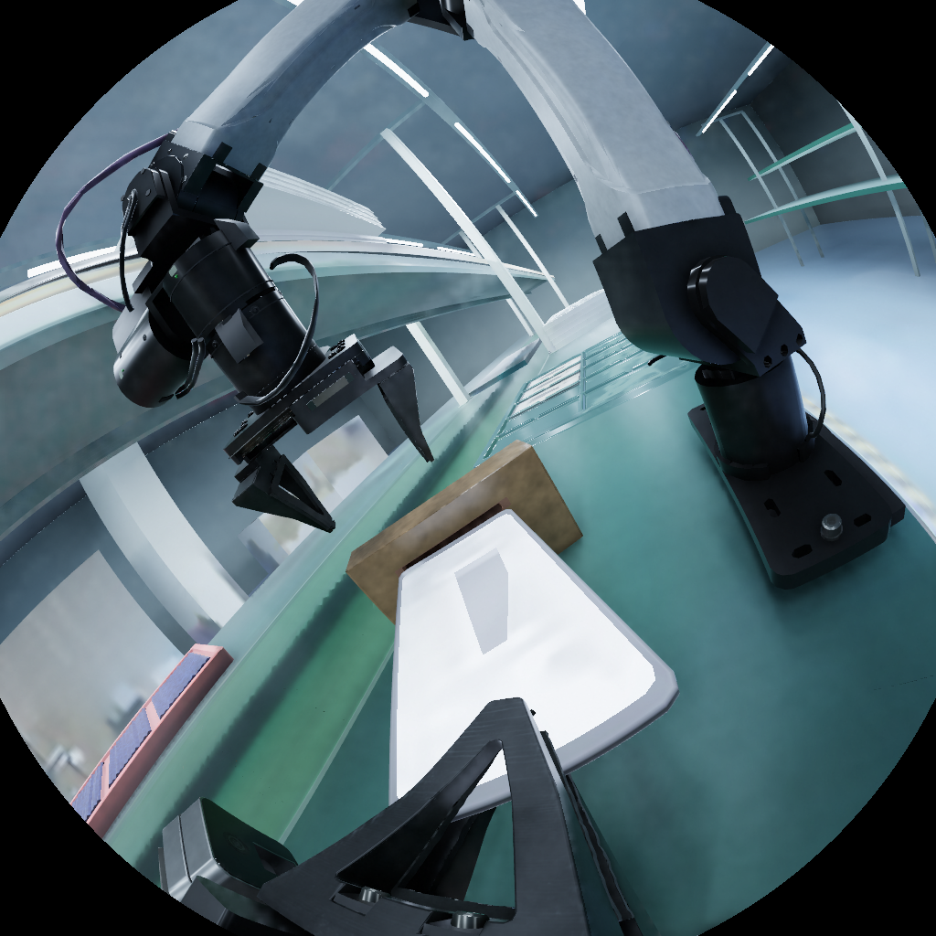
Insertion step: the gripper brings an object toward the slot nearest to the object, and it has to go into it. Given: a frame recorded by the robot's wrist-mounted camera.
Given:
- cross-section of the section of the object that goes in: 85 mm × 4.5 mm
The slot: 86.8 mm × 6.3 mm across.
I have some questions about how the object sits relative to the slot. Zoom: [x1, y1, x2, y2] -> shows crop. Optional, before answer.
[280, 420, 640, 780]
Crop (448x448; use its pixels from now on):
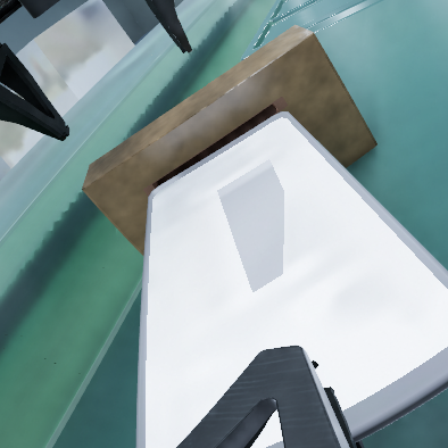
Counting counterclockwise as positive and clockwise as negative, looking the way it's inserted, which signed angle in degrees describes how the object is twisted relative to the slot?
-2°
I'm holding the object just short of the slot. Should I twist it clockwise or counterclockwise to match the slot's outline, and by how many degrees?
Counterclockwise, 2 degrees.
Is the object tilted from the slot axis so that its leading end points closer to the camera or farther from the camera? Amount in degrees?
3 degrees farther
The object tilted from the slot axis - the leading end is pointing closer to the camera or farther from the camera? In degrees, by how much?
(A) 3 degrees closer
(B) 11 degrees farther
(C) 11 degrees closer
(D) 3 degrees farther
D
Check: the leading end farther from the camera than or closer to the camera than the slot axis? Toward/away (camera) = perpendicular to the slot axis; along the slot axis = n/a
Closer
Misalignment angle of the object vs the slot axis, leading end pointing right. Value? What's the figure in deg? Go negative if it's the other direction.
1
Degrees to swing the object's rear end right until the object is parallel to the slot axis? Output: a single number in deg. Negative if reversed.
1
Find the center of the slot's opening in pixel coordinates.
x=214, y=148
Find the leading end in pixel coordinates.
x=218, y=154
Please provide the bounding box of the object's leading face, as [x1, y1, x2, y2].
[155, 112, 282, 193]
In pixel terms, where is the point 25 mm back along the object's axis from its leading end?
x=224, y=172
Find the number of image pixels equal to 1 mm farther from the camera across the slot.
1.6
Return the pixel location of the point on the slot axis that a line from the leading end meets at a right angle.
x=220, y=168
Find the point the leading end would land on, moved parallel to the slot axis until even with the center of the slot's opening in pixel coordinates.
x=212, y=135
